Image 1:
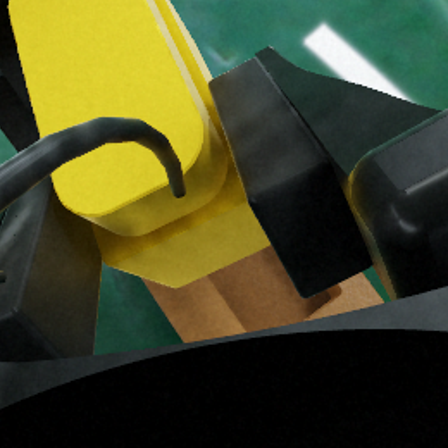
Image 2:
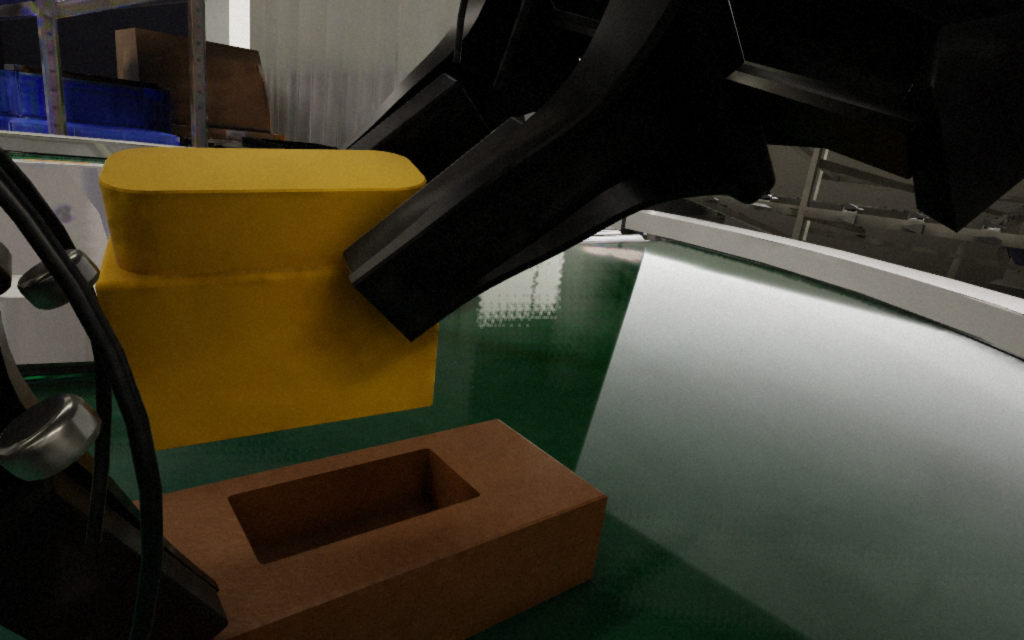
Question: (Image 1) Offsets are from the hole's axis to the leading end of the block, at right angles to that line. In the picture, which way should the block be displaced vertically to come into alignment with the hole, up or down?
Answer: Down
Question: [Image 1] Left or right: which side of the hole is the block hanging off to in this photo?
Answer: left
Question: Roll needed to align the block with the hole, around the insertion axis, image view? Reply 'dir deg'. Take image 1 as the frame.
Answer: ccw 12
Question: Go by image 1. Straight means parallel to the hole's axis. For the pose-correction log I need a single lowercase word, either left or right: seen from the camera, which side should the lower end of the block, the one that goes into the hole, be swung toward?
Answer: left
